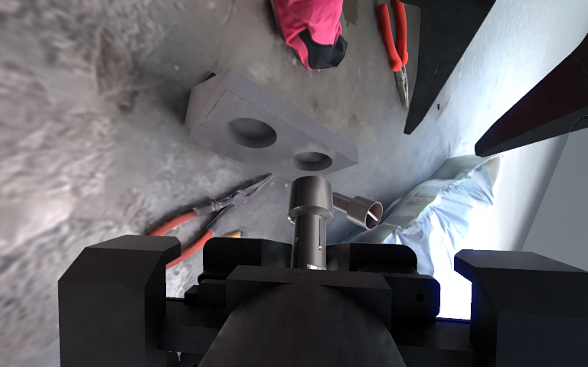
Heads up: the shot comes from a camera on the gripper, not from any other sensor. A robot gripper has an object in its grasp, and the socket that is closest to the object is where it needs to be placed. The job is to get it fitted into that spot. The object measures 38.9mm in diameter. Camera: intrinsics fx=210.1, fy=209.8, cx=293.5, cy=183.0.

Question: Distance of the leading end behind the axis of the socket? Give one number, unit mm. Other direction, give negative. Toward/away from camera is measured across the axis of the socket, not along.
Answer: 4.0
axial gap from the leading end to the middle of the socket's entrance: 25.4 mm
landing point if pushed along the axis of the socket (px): (311, 164)
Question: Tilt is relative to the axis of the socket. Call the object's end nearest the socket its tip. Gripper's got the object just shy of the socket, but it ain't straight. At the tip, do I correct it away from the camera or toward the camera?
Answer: Toward
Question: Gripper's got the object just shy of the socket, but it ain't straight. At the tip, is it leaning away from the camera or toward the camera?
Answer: Away
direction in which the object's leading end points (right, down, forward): [0.07, -0.79, 0.61]
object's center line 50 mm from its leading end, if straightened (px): (309, 243)
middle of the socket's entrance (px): (311, 162)
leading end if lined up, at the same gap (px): (310, 187)
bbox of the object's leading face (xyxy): [290, 175, 332, 200]
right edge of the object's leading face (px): (332, 189)
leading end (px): (311, 188)
